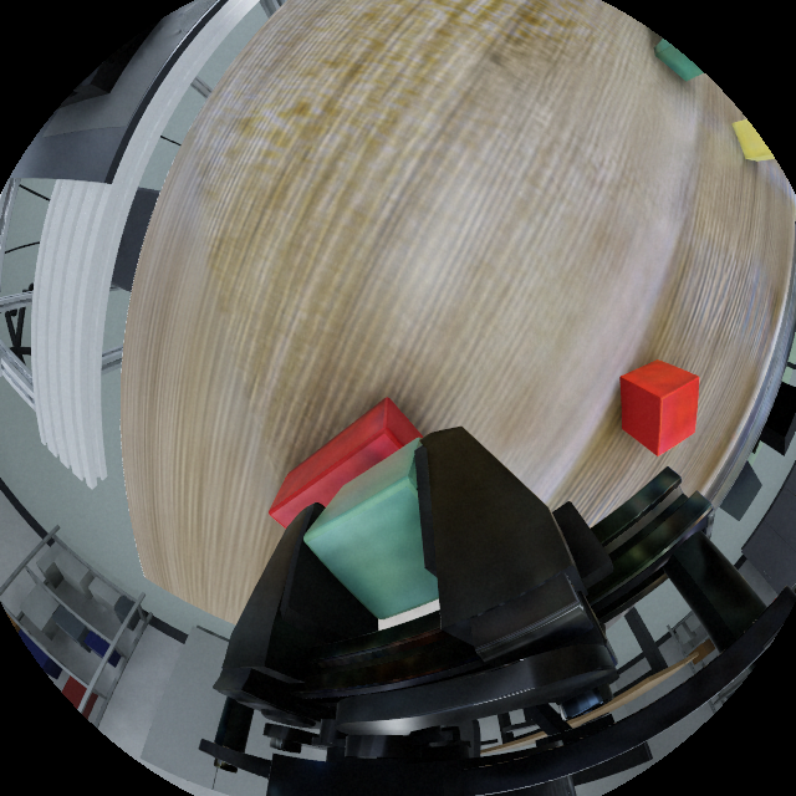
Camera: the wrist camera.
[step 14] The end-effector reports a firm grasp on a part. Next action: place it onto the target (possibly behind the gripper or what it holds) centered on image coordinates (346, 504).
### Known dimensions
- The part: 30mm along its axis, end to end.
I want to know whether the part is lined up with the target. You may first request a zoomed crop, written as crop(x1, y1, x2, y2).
crop(180, 280, 650, 750)
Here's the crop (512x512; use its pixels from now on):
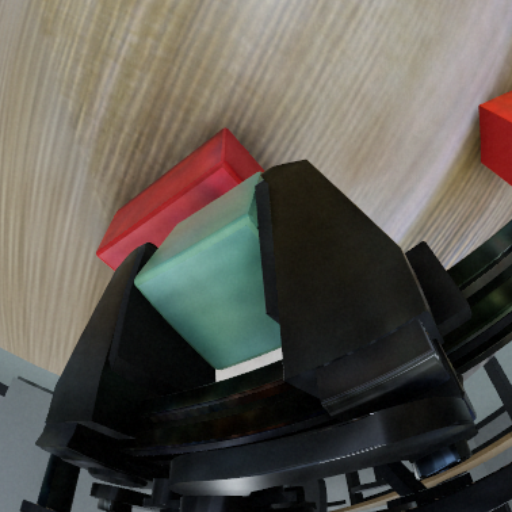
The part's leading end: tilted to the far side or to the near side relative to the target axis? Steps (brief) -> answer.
If it were straight, the part would be seen about 39° from end-on
It's seen about 27° from end-on
Its back end leans 39 - 27 = 12° to the near side, so its leading end points to the far side
Final answer: far side
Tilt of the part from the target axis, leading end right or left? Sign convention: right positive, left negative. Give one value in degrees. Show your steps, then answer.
Leading end at (248, 240)
30 mm back along its center line: (230, 307)
If it were straight, that would be at (254, 330)
The difference has a component of 27.1 px left
At about 5.1 px/mm, that's 27.1 / 5.1 = 5.3 mm
Its back end leans asin(5.3 / 30) = 10° that way, so its leading end points right
Final answer: 10
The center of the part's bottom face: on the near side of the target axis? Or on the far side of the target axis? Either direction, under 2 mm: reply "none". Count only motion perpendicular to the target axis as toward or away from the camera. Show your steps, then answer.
Leading end at (248, 240), target at (181, 244)
Gap along the axis ≈ 13.0 mm
Pushed straight on, it lands at (246, 213)
Its miss has a component of 36.8 px to the near side
Scale that way ≈ 2.51 px/mm
Offset = 36.8 / 2.51 = 14.7 mm
Final answer: near side
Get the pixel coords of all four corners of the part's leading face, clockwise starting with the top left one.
(175, 224), (261, 168), (322, 253), (237, 298)
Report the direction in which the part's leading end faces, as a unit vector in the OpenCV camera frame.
[0.14, -0.13, 0.98]
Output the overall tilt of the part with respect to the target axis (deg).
15 deg
